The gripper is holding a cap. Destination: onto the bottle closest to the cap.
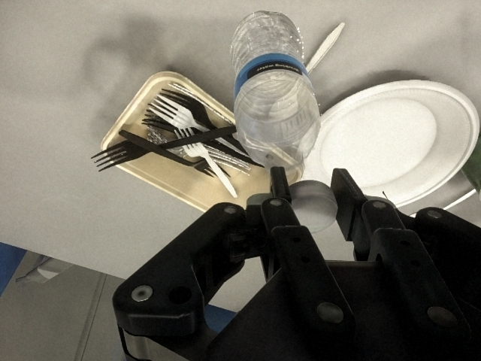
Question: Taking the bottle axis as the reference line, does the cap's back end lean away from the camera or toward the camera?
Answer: Toward
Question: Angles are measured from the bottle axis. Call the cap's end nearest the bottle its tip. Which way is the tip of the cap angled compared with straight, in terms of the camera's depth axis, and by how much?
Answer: Away from the camera, 6°
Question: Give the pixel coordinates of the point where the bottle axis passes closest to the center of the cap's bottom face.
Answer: [290, 205]
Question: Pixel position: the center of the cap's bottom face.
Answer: [306, 199]
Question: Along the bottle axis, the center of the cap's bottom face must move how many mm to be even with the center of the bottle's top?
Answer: 26.8 mm
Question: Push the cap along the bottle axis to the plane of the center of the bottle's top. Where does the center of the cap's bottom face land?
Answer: [298, 166]
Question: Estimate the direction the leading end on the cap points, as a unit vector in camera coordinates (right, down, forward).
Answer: [0.01, -0.64, 0.77]
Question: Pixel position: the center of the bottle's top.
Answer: [284, 171]
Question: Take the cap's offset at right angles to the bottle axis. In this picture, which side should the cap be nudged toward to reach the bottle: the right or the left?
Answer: It should be nudged toward the left.
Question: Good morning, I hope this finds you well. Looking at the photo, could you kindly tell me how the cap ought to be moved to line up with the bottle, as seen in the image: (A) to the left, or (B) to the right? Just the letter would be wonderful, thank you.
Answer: A
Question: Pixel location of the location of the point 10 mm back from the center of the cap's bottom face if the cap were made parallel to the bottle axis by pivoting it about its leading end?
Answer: [309, 214]
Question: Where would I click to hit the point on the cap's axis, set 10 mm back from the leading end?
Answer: [309, 213]
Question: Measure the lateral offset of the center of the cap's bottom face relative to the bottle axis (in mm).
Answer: 9.1 mm
